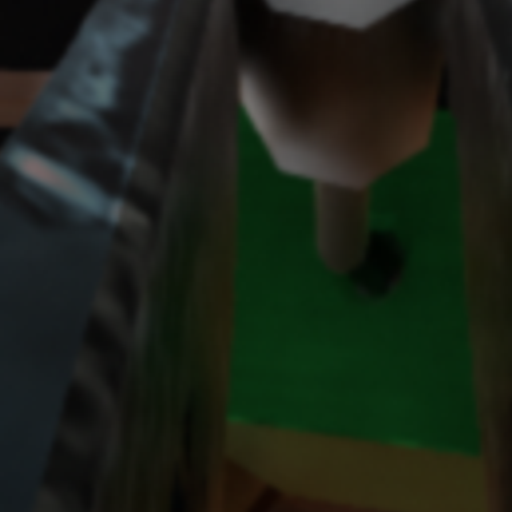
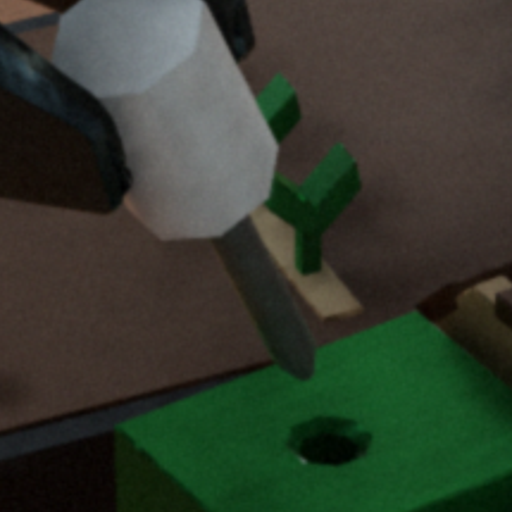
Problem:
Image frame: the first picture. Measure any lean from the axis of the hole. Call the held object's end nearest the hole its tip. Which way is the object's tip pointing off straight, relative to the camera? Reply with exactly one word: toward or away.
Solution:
away
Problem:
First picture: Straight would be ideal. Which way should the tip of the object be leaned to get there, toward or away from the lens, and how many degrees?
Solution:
Toward the lens, 19°
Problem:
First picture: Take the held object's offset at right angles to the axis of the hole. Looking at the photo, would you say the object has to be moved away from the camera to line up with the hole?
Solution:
Yes
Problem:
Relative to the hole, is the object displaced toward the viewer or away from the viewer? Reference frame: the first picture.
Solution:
Toward the viewer
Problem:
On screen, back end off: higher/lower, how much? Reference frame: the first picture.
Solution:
Higher, 16°
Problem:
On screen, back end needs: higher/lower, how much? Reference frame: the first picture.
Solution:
Lower, 16°
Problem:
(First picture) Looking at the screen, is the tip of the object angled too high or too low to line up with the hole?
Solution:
Too low
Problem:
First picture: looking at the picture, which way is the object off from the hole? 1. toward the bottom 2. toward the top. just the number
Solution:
1
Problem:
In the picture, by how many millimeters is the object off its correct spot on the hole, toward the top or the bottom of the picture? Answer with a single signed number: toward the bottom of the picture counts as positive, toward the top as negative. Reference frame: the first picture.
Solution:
+2.0 mm
